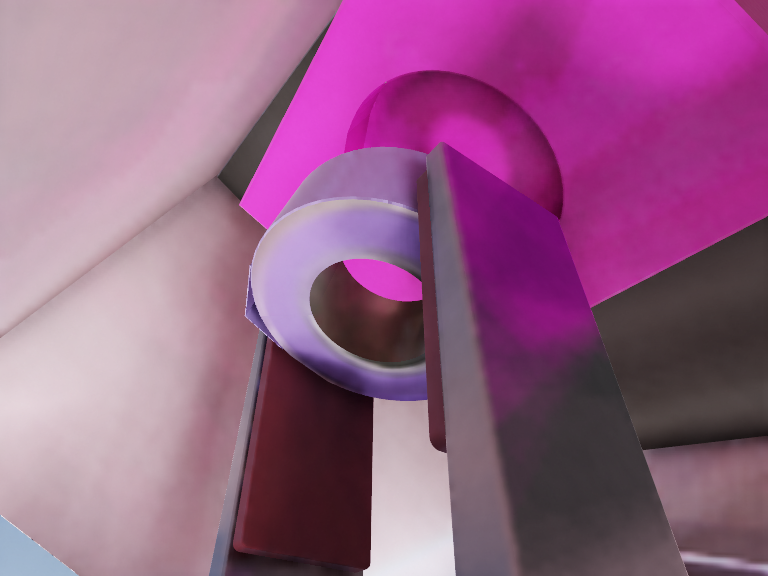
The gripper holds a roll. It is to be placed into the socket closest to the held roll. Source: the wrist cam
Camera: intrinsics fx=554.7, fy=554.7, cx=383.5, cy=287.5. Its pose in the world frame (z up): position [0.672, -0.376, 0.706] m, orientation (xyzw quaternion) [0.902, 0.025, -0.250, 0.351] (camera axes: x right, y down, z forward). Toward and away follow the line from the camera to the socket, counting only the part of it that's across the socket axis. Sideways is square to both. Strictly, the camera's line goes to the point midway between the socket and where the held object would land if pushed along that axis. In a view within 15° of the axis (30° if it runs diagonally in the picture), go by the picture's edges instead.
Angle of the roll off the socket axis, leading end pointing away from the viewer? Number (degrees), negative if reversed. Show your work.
Leading end at [389, 255]
10 mm back along its center line: [375, 288]
If it were straight, that would be at [363, 288]
The difference has a component of 6.4 px toward the viewer
At about 3.46 px/mm, that's 6.4 / 3.46 = 1.8 mm
Its rear end leans asin(1.8 / 10) = 10° that way, so its leading end points away from the viewer
=> 10
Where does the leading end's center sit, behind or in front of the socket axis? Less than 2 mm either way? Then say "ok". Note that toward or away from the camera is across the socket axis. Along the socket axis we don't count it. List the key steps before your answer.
Leading end at [389, 255], socket at [438, 186]
Gap along the axis ≈ 21.3 mm
Pushed straight in, it lands at [435, 197]
Its miss has a component of 11.1 px away from the viewer
Scale that way ≈ 3.68 px/mm
Offset = 11.1 / 3.68 = 3.0 mm
=> Behind
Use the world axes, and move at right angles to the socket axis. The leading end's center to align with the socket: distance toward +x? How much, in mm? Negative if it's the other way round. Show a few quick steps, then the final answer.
Move to the right ≈ -0.9 mm, along [0.81, -0.59, 0.00]
Move away from the viewer ≈ -3.0 mm, along [-0.59, -0.81, 0.00]
x: -0.9 × 0.81 + -3.0 × -0.59 = 1.0 mm
=> 1.0
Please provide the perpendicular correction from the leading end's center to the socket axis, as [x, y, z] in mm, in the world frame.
[1.0, 3.0, 0.0]
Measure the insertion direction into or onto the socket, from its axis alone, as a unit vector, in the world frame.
[0.00, 0.00, -1.00]
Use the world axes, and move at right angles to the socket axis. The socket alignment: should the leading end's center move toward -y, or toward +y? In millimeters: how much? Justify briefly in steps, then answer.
Move to the right ≈ -0.9 mm, along [0.81, -0.59, 0.00]
Move away from the viewer ≈ -3.0 mm, along [-0.59, -0.81, 0.00]
y: -0.9 × -0.59 + -3.0 × -0.81 = 3.0 mm
=> 3.0 mm +y
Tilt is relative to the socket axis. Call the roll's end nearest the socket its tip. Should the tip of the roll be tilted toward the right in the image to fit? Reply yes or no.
yes
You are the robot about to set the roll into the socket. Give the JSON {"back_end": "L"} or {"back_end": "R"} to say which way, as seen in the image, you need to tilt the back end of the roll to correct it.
{"back_end": "L"}
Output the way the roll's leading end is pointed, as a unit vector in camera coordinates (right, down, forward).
[0.24, -0.62, 0.75]
